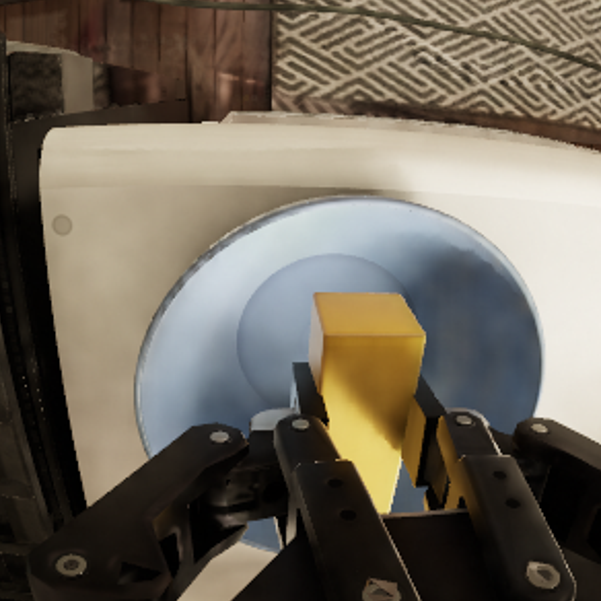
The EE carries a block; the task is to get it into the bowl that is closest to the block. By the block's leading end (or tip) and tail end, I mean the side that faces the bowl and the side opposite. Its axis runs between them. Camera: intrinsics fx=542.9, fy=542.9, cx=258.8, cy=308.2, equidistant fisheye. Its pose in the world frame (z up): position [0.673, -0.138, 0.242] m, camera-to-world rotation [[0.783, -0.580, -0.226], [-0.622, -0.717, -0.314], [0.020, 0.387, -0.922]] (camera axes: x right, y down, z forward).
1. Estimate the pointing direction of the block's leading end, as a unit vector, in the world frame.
[0.02, 0.03, -1.00]
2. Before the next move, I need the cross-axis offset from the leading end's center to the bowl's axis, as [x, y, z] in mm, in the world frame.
[-6.6, -21.6, 0.0]
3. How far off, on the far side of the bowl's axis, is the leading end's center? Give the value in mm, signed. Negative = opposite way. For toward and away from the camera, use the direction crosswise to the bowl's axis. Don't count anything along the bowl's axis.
-23
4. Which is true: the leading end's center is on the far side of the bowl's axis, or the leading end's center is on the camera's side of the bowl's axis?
Camera's side
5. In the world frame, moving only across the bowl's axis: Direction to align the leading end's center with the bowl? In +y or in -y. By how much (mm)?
-y, 22 mm
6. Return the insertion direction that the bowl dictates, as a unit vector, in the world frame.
[0.00, 0.00, -1.00]
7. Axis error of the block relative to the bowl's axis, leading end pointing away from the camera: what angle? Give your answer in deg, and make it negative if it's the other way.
-2.0
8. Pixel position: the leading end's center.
(344, 405)
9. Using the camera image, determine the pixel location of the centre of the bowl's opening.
(351, 415)
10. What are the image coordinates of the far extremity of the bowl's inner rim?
(388, 545)
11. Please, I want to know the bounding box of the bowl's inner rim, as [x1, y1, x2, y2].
[141, 205, 540, 554]
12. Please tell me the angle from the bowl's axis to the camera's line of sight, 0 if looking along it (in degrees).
35.6 degrees
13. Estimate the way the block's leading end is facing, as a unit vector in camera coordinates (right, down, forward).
[-0.02, -0.42, 0.91]
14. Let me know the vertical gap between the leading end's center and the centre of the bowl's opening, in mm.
25 mm
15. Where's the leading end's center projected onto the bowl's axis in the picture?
(363, 454)
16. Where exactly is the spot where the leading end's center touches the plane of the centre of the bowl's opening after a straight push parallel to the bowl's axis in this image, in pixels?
(334, 368)
